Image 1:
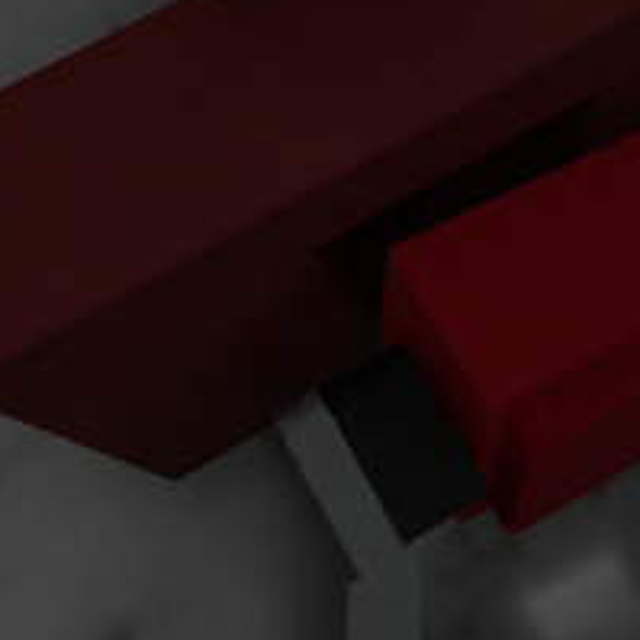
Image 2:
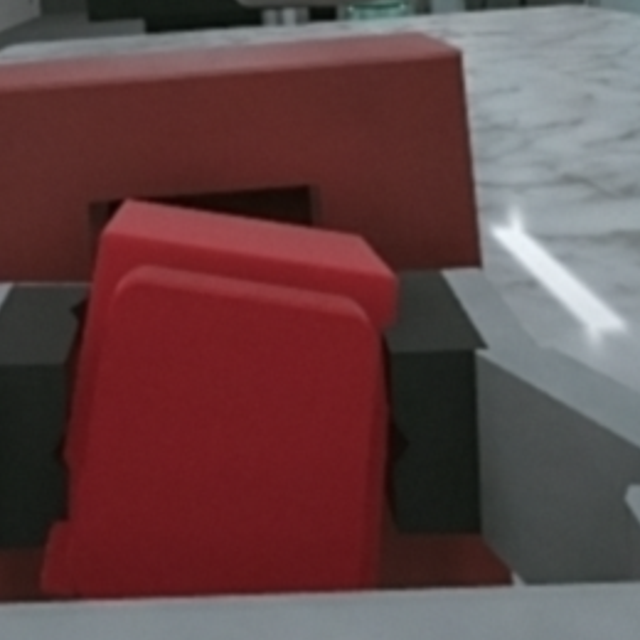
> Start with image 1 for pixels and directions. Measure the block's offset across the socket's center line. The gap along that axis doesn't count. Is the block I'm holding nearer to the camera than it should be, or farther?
It's farther than it should be.

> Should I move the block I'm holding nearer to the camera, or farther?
I should move it nearer.

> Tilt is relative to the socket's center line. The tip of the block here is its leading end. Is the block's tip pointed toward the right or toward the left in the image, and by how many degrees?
Toward the left, 3°

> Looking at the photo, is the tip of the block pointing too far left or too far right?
It's pointing too far left.

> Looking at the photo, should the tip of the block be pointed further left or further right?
It should be pointed further right.

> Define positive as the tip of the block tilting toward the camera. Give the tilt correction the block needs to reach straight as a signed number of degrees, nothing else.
11

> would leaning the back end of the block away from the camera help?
yes

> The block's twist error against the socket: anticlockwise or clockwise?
The twist error is clockwise.

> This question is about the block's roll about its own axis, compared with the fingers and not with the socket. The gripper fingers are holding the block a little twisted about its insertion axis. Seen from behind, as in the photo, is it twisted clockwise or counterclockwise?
Clockwise

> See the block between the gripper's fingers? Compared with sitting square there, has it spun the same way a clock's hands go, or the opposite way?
It has spun the same way as a clock's hands, by 10°.

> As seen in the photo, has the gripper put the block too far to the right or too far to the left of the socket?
It has put it too far to the right.

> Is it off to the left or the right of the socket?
right

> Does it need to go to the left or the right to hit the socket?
left
